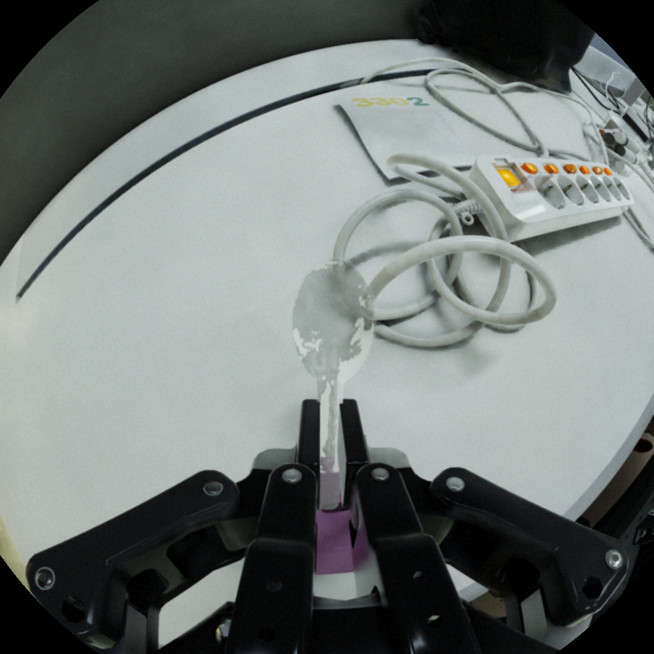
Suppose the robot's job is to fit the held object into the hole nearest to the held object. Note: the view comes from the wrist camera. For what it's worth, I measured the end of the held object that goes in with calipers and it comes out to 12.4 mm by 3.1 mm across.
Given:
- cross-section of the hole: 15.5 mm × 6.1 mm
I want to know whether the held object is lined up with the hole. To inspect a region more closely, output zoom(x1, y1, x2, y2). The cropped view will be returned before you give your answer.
zoom(260, 440, 360, 540)
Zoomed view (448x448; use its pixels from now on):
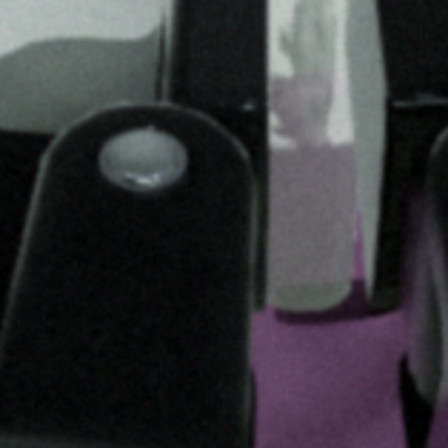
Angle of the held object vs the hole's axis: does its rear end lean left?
no
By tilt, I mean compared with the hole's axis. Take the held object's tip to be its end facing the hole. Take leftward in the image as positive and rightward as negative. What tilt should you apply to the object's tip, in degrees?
-12.9°
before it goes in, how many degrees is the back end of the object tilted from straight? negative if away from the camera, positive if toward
+3.6°
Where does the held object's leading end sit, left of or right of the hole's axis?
left
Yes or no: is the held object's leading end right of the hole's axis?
no
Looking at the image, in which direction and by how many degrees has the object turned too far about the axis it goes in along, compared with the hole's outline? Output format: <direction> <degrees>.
clockwise 6.5
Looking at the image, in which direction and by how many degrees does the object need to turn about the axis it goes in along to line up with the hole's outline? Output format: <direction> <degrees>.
counterclockwise 6.5
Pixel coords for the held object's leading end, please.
(294, 304)
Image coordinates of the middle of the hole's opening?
(340, 301)
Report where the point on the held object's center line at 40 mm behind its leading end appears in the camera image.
(305, 71)
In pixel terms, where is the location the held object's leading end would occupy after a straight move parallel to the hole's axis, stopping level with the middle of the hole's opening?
(295, 307)
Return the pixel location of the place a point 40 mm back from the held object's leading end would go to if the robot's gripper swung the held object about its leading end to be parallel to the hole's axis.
(208, 75)
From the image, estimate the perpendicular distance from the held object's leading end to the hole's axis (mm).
5 mm
